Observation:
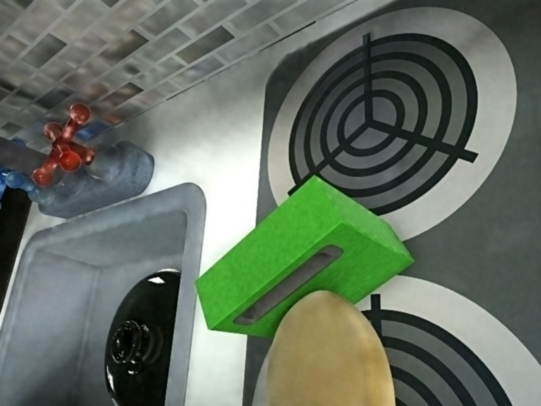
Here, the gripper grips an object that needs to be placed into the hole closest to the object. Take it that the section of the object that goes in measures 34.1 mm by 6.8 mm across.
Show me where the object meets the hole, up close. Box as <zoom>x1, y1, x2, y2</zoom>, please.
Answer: <zoom>210, 176, 440, 406</zoom>
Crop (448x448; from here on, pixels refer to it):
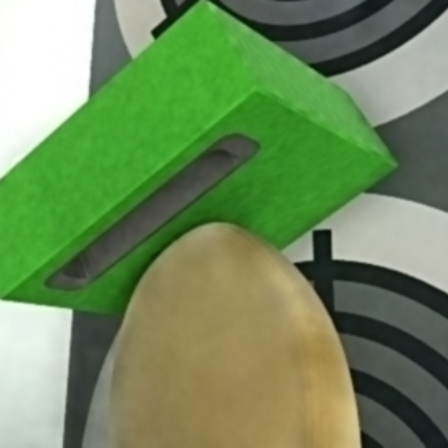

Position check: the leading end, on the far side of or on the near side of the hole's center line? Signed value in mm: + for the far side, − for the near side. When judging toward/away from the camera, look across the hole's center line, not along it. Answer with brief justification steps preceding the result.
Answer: Leading end at x=180, y=244, hole at x=148, y=217
Gap along the axis ≈ 1.4 mm
Pushed straight in, it lands at x=177, y=237
Its miss has a component of 29.5 px to the far side
Scale that way ≈ 2.58 px/mm
Offset = 29.5 / 2.58 = 11.4 mm
Answer: 11.4

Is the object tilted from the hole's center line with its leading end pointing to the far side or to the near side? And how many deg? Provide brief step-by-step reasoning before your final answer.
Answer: If it were straight, the object would be seen about 66° from end-on
It's seen about 56° from end-on
Its rear end leans 66 - 56 = 10° to the near side, so its leading end points to the far side
Answer: Far side, 10°

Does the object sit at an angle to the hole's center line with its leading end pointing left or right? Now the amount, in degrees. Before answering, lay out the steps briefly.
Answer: Leading end at x=180, y=244
30 mm back along its center line: x=223, y=413
If it were straight, that would be at x=258, y=412
The difference has a component of 32.4 px left
At about 6.68 px/mm, that's 32.4 / 6.68 = 4.9 mm
Its rear end leans asin(4.9 / 30) = 9° that way, so its leading end points right
Answer: Right, 9°

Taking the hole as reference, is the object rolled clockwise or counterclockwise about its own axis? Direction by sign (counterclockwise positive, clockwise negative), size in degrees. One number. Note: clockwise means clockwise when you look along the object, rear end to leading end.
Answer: 7

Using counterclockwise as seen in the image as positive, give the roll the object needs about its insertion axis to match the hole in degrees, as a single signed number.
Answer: -7
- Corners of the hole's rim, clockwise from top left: x=56, y=274, x=215, y=146, x=245, y=158, x=91, y=280
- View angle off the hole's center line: 64°
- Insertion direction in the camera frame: [-0.35, -0.71, 0.61]
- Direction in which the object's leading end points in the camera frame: [-0.15, -0.66, 0.74]
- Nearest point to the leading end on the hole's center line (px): x=152, y=225
